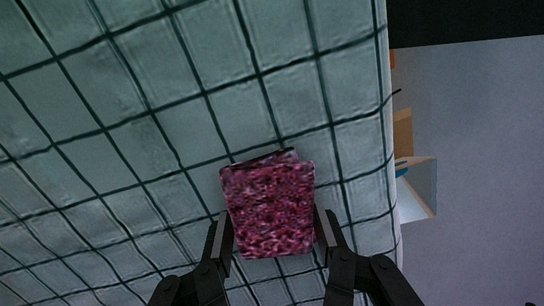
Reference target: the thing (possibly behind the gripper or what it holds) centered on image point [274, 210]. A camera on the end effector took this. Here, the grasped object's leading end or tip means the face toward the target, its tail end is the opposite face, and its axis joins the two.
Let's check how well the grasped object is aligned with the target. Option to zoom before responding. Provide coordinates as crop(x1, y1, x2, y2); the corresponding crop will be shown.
crop(130, 46, 390, 306)
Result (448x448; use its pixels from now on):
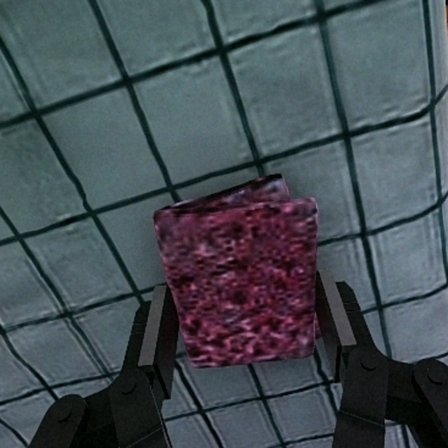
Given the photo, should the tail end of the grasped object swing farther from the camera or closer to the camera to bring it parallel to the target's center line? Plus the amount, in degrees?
Closer, 7.5°
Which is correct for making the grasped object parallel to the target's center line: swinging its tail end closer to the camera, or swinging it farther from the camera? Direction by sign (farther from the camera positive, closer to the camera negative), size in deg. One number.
-7.5
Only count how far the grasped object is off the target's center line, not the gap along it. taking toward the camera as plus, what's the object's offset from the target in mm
+6.2 mm
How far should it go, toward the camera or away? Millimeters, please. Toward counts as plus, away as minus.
-6.2 mm
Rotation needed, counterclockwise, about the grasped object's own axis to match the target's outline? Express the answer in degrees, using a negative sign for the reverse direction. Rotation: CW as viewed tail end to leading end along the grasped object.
+12.4
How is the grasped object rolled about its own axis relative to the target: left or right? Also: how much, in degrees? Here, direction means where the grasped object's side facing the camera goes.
Right, 12.4°
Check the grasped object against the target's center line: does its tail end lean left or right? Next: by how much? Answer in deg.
Right, 1.3°
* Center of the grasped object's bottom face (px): (244, 290)
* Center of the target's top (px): (247, 283)
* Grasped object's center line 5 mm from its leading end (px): (245, 299)
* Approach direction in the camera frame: [-0.02, -0.40, 0.92]
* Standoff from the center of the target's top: 12.3 mm
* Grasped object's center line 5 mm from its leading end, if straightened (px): (245, 298)
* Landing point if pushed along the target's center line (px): (244, 272)
